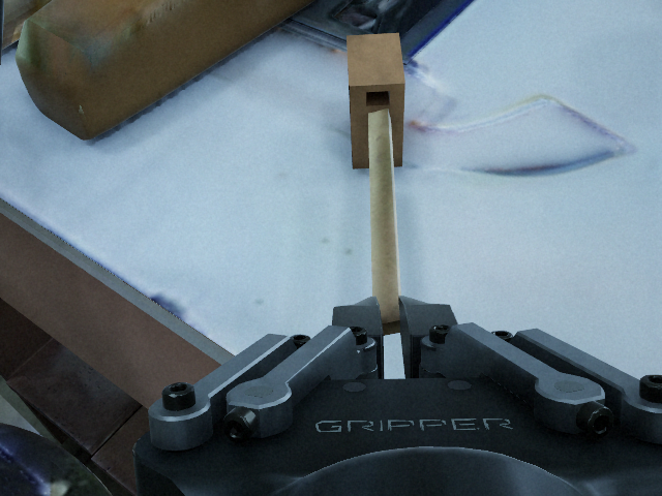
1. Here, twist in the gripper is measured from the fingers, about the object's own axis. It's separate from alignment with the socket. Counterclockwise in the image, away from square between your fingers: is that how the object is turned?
Yes

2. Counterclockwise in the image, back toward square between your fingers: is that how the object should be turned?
No

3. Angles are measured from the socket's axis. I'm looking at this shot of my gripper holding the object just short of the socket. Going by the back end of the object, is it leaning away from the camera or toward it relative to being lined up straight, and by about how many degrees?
Toward the camera, 5°

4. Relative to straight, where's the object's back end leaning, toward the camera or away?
It's leaning toward the camera.

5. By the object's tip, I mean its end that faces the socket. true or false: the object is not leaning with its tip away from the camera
false

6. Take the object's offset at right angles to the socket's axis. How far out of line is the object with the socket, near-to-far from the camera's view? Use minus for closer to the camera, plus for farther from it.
+2 mm

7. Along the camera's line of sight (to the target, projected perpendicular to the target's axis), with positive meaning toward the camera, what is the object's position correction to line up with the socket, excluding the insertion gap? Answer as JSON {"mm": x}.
{"mm": 2}

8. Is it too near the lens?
No

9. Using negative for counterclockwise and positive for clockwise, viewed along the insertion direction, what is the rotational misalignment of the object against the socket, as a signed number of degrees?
-15°

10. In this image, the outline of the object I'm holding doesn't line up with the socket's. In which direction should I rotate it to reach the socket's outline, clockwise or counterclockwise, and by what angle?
Clockwise, 15°.
